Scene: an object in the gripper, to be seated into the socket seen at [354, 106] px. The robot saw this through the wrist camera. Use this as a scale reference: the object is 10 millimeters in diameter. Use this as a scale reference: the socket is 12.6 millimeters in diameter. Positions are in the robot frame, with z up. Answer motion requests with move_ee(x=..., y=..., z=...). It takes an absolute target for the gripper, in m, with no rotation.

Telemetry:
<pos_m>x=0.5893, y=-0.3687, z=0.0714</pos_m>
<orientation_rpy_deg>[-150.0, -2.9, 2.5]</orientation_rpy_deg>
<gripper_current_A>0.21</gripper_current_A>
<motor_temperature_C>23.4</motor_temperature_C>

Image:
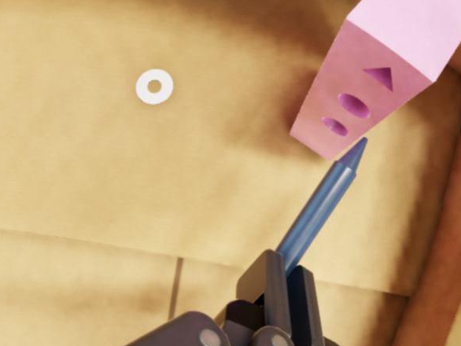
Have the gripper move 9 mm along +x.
move_ee(x=0.5983, y=-0.3687, z=0.0714)
